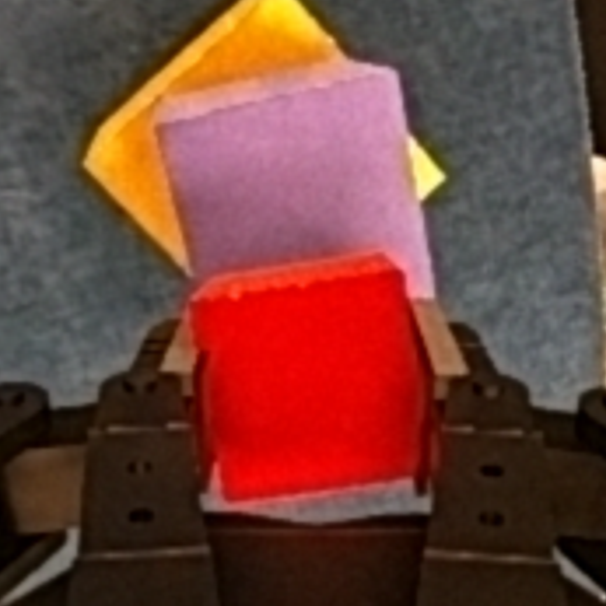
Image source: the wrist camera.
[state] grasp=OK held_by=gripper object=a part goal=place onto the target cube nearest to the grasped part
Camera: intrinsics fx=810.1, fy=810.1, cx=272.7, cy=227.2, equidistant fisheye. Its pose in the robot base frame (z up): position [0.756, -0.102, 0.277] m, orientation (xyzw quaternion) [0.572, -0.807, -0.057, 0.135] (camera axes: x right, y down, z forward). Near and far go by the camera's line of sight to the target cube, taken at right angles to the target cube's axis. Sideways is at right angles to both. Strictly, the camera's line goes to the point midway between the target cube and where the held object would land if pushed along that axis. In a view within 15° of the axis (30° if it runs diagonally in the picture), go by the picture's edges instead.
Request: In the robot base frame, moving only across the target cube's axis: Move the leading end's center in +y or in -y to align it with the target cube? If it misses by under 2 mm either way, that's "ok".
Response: -y
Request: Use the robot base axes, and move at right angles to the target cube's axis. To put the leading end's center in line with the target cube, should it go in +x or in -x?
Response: +x
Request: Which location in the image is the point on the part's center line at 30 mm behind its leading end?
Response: (311, 385)
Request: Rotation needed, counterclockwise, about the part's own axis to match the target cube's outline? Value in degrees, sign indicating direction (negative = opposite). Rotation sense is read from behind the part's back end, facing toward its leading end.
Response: 4
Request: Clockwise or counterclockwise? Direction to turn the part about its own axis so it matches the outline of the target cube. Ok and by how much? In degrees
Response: counterclockwise, 4°
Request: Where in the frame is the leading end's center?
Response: (311, 349)
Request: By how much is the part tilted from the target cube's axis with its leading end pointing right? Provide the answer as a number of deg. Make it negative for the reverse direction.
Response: 4
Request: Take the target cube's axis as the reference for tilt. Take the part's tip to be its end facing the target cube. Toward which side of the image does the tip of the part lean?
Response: Right
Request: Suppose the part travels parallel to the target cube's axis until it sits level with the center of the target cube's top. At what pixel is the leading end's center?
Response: (302, 331)
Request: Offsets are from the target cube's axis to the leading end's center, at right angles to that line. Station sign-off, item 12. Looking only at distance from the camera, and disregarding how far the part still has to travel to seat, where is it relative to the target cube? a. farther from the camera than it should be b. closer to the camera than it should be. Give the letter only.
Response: a
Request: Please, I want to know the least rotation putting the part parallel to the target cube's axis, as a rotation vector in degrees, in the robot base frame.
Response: [7, -14, 0]
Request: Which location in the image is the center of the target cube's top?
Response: (303, 215)
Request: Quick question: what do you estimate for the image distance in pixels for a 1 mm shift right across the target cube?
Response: 4.9
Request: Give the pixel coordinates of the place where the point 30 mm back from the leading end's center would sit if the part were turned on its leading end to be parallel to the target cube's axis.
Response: (346, 417)
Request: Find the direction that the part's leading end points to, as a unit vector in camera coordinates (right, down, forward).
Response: [0.05, -0.05, 1.00]
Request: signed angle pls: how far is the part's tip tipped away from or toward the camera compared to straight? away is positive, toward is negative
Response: +16°
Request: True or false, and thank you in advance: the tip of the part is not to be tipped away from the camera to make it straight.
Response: True
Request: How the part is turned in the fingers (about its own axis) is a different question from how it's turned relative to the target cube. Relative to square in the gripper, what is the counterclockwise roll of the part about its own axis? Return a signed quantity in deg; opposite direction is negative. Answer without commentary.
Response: 9
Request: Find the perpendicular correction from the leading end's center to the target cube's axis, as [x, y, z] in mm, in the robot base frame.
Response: [24.1, -7.8, 0.0]
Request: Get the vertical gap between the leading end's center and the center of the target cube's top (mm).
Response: 10 mm
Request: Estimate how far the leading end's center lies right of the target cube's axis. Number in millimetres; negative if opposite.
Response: -13
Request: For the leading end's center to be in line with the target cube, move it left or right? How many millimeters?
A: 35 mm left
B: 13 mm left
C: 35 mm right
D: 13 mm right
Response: D
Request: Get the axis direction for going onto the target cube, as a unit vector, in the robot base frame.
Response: [0.00, 0.00, -1.00]
